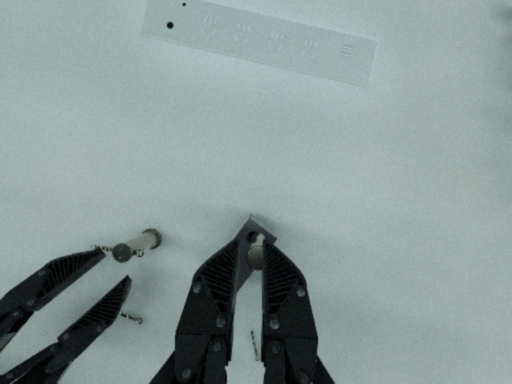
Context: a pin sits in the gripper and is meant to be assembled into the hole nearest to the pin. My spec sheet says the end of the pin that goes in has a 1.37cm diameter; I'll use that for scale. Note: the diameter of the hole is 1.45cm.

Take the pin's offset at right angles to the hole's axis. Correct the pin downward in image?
Yes
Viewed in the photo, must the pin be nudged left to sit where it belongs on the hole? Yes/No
Yes
